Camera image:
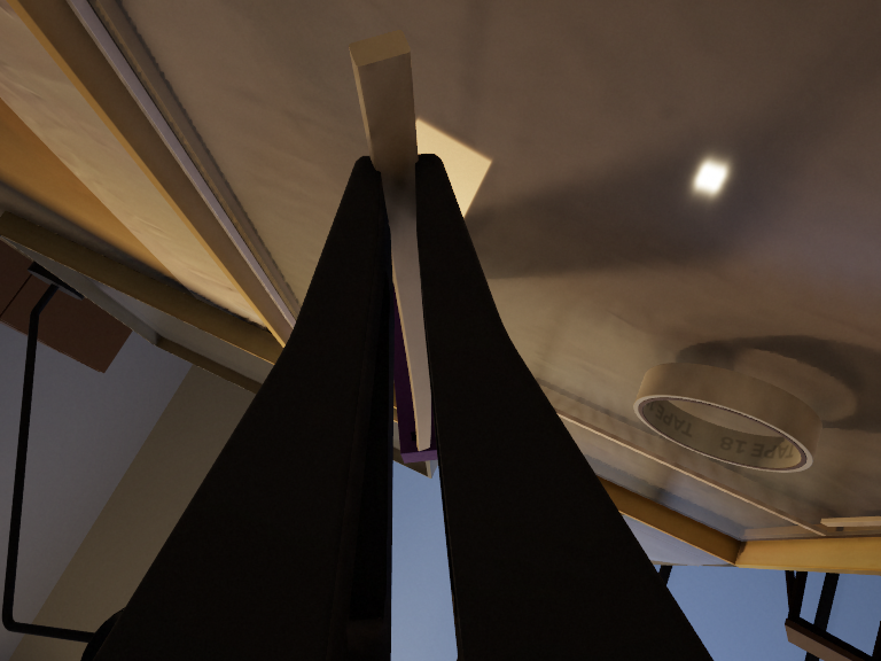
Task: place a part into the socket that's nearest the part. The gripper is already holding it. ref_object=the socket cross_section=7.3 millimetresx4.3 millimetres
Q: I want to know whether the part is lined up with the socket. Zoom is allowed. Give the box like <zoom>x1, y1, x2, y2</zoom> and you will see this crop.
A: <zoom>370, 390, 490, 510</zoom>
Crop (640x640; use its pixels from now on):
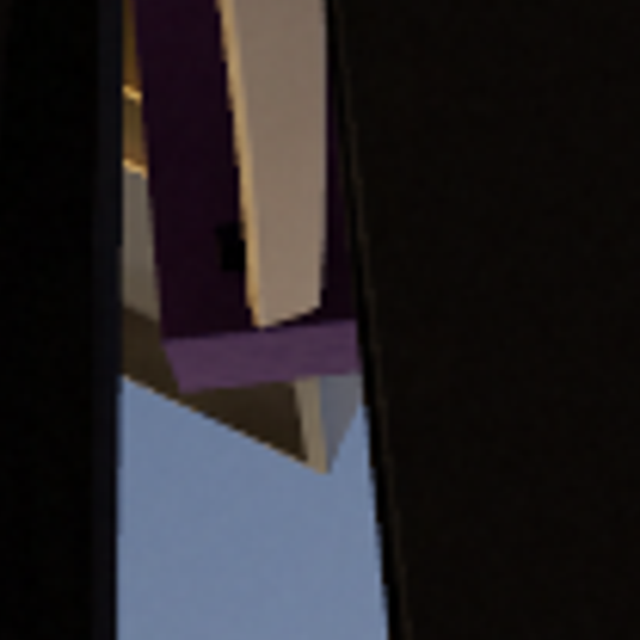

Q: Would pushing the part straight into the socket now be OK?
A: No. Twist the part 13° clockwise, as seen from its rear end. Shift the part 3 mm left and 5 mm up in the image. Then push it straight in.

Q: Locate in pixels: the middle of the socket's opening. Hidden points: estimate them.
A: (255, 244)

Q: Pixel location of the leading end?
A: (284, 300)

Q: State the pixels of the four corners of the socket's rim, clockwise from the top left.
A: (213, 225), (292, 216), (297, 263), (217, 272)

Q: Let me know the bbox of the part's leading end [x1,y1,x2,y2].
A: [247, 272, 321, 329]

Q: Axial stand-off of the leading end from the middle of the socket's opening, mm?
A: Hard to tell when looking along the axis: about 0 to 30 mm. A look from the side would help.

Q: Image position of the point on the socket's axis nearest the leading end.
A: (254, 239)

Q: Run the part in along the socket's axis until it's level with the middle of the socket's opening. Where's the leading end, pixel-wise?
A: (285, 305)
